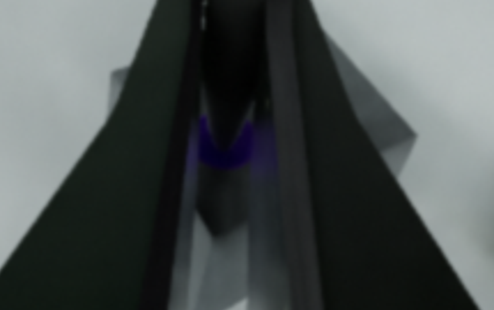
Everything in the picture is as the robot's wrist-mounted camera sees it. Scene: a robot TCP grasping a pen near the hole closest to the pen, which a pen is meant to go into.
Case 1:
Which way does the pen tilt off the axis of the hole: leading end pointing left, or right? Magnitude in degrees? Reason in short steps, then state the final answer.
Leading end at (223, 144)
20 mm back along its center line: (233, 55)
If it were straight, that would be at (244, 57)
The difference has a component of 11.4 px left
At about 6.9 px/mm, that's 11.4 / 6.9 = 1.7 mm
Its tail end leans asin(1.7 / 20) = 5° that way, so its leading end points right
Answer: 5° right
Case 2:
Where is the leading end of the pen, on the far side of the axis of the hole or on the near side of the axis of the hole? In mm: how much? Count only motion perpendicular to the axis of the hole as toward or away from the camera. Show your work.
Leading end at (223, 144), hole at (223, 139)
Gap along the axis ≈ 0.7 mm
Pushed straight in, it lands at (222, 147)
Its miss has a component of 8.1 px to the near side
Scale that way ≈ 5.11 px/mm
Offset = 8.1 / 5.11 = 1.6 mm
Answer: 1.6 mm to the near side
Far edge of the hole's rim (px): (229, 114)
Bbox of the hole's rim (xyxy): [191, 113, 255, 167]
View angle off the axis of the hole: 38°
